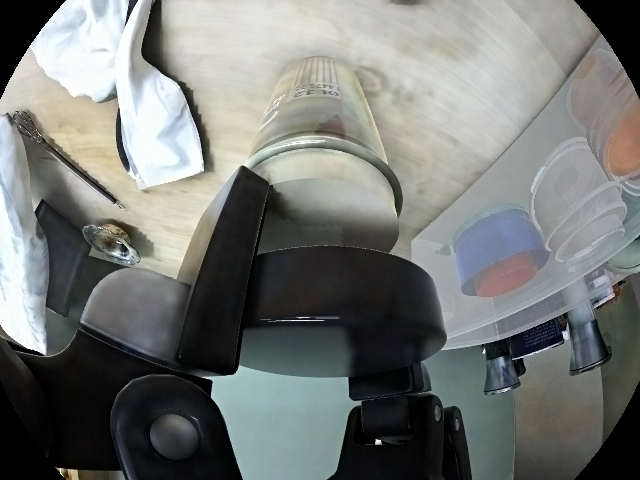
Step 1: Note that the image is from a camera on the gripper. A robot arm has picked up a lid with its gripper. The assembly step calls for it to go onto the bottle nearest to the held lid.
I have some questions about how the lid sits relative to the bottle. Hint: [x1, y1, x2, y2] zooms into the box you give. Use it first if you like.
[160, 60, 550, 450]
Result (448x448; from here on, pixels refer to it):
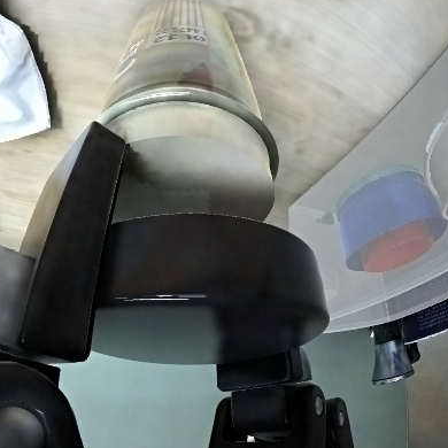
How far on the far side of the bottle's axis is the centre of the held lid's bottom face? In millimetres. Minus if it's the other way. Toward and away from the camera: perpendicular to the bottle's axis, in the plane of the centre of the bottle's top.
-0.6
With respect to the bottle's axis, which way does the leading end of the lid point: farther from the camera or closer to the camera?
farther
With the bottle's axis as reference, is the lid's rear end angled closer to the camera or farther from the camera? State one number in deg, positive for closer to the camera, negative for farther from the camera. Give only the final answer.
+7
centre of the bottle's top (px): (177, 208)
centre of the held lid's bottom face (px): (189, 291)
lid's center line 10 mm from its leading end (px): (189, 340)
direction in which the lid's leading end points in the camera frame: [0.01, -0.76, 0.65]
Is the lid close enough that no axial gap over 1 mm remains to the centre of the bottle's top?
no
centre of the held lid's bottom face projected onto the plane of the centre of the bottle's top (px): (189, 207)
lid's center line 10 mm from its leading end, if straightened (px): (189, 341)
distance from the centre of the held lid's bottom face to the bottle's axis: 2.7 mm
